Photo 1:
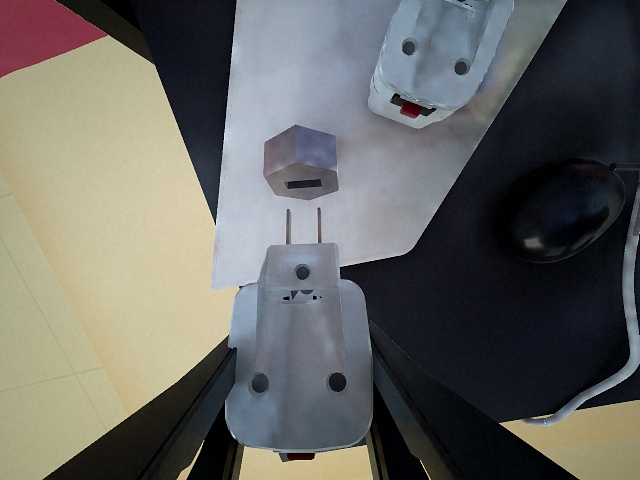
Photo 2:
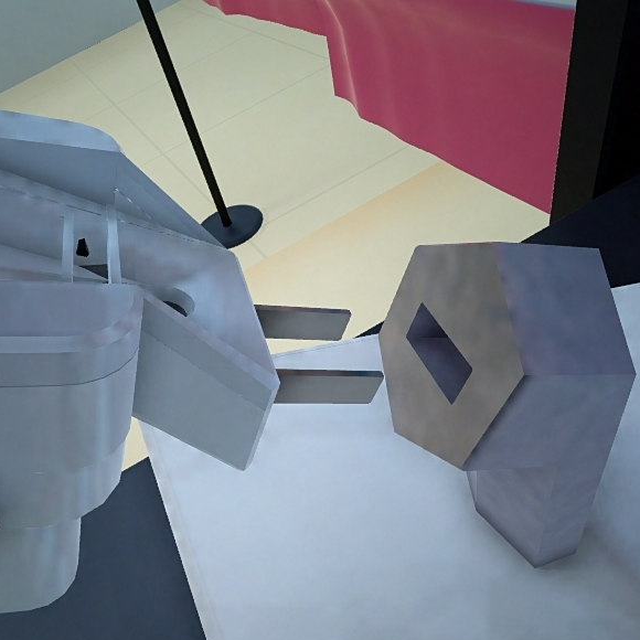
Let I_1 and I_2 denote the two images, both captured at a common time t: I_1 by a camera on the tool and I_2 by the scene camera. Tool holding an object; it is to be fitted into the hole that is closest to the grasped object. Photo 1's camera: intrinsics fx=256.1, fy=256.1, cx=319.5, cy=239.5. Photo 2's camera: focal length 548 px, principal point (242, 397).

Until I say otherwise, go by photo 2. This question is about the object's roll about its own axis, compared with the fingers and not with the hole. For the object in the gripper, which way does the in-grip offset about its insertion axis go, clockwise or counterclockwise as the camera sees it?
counterclockwise
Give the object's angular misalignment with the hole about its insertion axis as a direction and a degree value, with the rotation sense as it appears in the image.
clockwise 3 deg
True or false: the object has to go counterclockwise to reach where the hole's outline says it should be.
True.
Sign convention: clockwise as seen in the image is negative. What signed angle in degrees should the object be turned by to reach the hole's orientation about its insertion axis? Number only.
3
